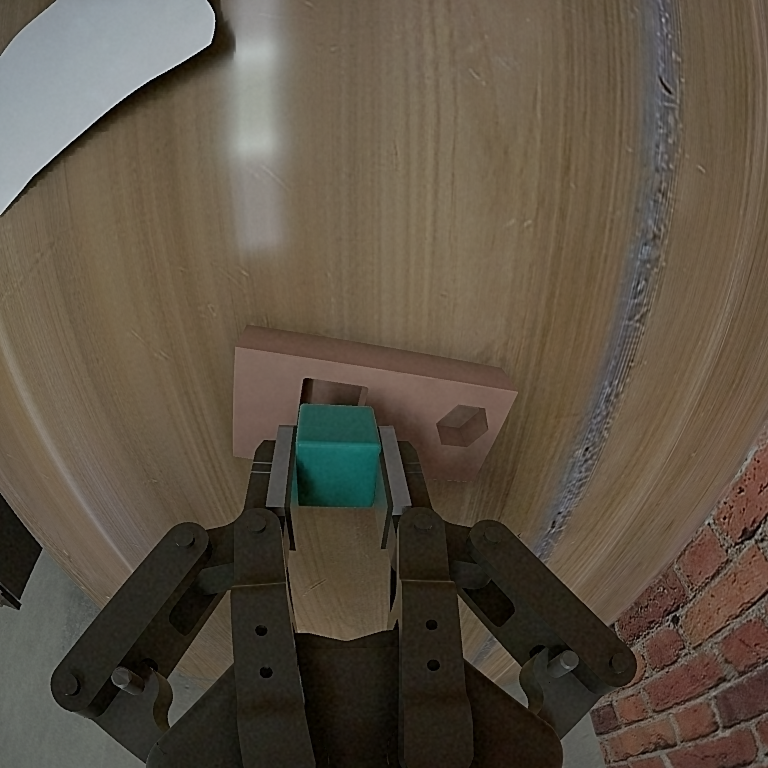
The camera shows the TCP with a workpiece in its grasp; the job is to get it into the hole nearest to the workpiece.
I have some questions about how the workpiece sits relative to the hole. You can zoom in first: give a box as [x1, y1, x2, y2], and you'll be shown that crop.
[200, 310, 420, 530]
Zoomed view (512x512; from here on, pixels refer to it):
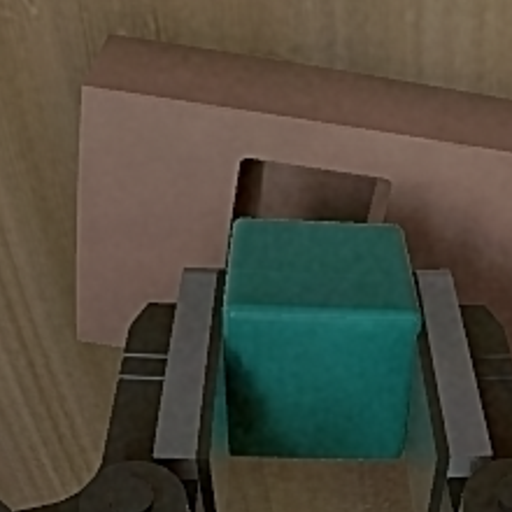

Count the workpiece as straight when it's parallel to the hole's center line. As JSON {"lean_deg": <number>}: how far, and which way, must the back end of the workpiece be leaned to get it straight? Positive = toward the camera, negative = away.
{"lean_deg": -6.6}

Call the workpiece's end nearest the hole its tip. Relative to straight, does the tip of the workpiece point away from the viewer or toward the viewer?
away

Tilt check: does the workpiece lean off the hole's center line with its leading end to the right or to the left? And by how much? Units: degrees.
1.0° left

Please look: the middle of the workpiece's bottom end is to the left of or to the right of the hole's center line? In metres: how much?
0.002 m right

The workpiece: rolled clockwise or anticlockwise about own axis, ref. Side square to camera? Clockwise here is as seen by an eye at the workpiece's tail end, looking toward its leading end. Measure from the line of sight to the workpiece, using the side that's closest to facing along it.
Clockwise

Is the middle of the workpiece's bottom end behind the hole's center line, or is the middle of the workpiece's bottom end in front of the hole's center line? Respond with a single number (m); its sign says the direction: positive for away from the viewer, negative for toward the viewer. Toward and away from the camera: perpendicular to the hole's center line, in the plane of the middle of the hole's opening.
-0.005

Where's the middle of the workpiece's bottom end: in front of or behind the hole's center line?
In front

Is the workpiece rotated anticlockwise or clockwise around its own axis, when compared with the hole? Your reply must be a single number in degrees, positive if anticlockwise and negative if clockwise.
6.2

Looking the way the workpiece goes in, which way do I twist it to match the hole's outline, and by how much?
Clockwise, 6.2°
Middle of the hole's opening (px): (304, 231)
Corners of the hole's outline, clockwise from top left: (240, 156), (393, 179), (362, 298), (223, 280)
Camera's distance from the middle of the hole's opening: 16.5 cm
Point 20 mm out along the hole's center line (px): (304, 302)
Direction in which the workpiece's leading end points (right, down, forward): [-0.13, -0.43, 0.89]
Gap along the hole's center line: 0.023 m
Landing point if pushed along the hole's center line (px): (314, 211)
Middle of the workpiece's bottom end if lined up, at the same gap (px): (303, 313)
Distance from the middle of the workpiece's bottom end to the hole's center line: 0.005 m
